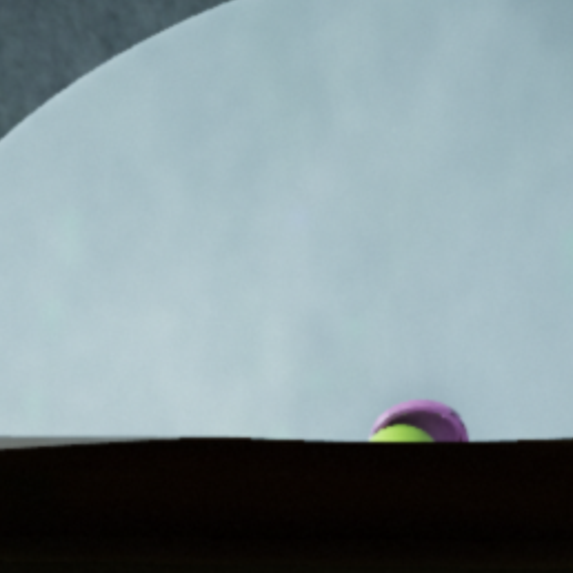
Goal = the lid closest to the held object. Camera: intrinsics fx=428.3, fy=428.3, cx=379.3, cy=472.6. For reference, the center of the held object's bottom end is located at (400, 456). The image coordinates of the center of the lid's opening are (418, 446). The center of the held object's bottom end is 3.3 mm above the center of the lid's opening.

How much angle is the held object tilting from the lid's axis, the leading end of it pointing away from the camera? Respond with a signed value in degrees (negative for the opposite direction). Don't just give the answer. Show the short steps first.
If it were straight, the held object would be seen about 36° from end-on
It's seen about 26° from end-on
Its tail end leans 36 - 26 = 10° towards the camera, so its leading end points away from the camera
=> 10

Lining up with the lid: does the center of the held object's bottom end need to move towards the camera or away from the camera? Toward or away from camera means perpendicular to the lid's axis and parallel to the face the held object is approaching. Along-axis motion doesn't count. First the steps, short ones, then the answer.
Leading end at (400, 456), lid at (418, 446)
Gap along the axis ≈ 3.3 mm
Pushed straight in, it lands at (400, 452)
Its miss has a component of 4.1 px away from the camera
Scale that way ≈ 1.59 px/mm
Offset = 4.1 / 1.59 = 2.6 mm
=> towards

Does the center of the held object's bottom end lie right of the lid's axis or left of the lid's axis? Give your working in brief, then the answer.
Leading end at (400, 456), lid at (418, 446)
Gap along the axis ≈ 3.3 mm
Pushed straight in, it lands at (400, 452)
Its miss has a component of 18.6 px left
Scale that way ≈ 1.95 px/mm
Offset = 18.6 / 1.95 = 9.5 mm
=> left
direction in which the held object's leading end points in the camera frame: [0.04, -0.48, 0.88]
